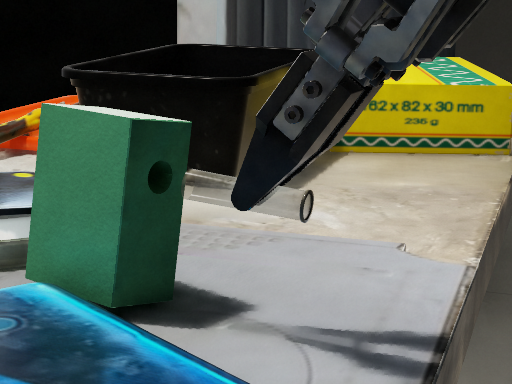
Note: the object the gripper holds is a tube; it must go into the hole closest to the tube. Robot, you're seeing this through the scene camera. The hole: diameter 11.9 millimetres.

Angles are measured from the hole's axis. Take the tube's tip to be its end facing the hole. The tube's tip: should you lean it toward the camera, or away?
away
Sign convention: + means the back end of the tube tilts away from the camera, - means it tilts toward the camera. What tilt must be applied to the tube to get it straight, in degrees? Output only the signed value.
-20
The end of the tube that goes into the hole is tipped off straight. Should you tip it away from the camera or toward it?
away
